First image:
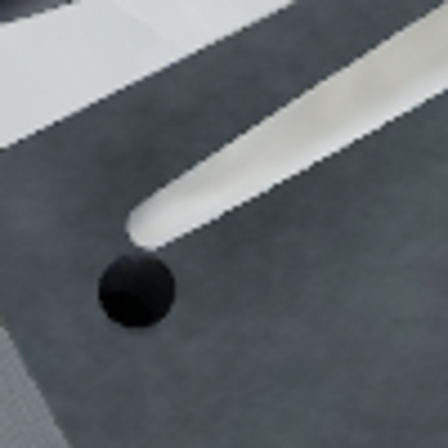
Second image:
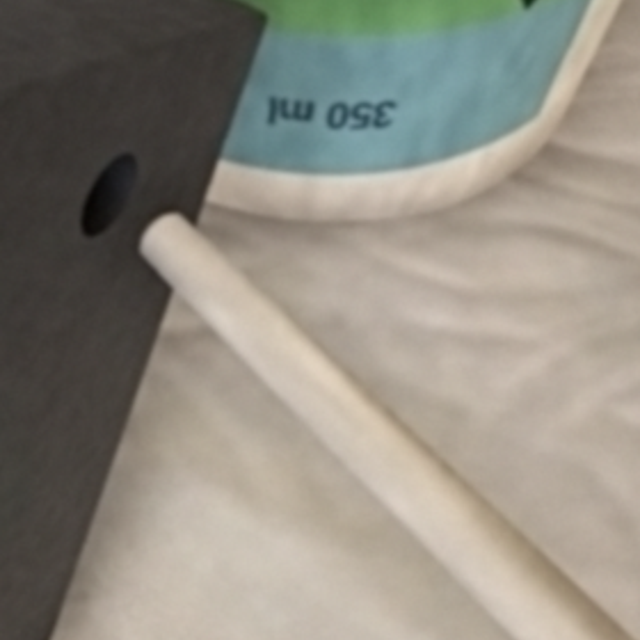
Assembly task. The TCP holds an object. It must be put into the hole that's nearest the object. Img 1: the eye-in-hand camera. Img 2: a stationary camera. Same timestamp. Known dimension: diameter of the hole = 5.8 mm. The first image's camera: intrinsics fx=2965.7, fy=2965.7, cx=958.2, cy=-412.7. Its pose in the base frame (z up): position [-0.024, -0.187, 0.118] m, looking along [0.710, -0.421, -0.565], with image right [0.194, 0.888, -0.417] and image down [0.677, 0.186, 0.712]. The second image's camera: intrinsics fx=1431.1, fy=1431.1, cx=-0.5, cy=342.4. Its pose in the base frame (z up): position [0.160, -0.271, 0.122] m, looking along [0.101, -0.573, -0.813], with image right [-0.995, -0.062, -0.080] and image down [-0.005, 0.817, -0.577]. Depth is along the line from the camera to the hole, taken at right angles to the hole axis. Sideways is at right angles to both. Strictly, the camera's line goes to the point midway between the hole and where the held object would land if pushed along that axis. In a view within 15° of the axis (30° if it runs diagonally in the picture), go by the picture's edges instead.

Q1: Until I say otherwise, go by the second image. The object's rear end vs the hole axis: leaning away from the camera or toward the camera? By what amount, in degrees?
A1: 1 degree toward
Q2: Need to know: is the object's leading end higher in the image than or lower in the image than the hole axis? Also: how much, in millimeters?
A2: 0.4 mm lower
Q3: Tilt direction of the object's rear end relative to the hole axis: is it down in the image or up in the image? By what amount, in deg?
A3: 14 degrees down
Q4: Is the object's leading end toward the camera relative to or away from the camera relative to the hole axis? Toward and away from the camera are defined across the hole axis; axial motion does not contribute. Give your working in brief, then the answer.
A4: The second image: leading end at (154, 228), hole at (109, 195)
The first image: leading end at (146, 227), hole at (137, 290)
Let g be the gap along the axis, d the offset away from the second image's camera, and s the offset downward in the second image
s ≈ 0.4 mm
In the second image it looks 3.6 mm out along the axis: 0.91 g + 0.41 d = 3.6
In the first image it looks 4.4 mm out along the axis: 0.26 g + 0.83 d + 0.49 s = 4.4
Solving: g = 1.9 mm, d = 4.5 mm
Answer: Away
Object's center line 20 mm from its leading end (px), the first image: (252, 163)
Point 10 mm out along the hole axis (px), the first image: (156, 258)
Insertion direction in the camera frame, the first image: [-0.37, 0.44, 0.82]
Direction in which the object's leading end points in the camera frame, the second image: [-0.62, -0.68, 0.40]
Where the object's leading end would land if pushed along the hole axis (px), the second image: (130, 214)
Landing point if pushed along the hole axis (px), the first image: (142, 234)
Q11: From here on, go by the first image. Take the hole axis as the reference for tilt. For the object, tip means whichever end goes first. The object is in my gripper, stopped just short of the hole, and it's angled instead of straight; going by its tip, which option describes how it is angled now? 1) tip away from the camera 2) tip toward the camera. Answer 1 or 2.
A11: 2
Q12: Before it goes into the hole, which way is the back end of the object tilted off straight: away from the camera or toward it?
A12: The back end is tilted 6° away from the camera.
